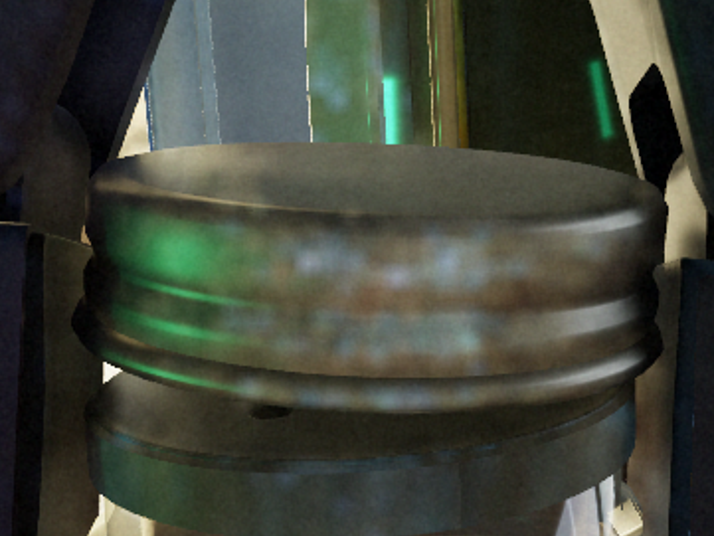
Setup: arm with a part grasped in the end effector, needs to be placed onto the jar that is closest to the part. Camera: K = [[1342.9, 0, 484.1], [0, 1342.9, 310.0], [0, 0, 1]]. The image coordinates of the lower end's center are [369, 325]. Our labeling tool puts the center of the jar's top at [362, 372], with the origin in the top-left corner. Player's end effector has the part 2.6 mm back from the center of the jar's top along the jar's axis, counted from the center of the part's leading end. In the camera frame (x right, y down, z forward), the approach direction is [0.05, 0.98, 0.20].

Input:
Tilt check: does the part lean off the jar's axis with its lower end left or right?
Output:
Left

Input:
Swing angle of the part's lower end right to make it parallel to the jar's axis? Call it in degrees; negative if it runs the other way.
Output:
5

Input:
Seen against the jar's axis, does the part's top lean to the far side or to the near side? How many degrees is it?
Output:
1° to the near side

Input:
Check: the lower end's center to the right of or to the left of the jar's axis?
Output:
Right

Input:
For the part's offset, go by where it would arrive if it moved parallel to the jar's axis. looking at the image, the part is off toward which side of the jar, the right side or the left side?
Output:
the right side

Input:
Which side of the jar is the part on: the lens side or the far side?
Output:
the far side

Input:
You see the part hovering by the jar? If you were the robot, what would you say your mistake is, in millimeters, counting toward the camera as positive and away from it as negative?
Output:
-4.5 mm
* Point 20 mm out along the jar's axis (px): [344, 106]
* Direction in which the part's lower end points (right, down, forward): [-0.04, 0.97, 0.22]
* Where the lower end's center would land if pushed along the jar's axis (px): [371, 357]
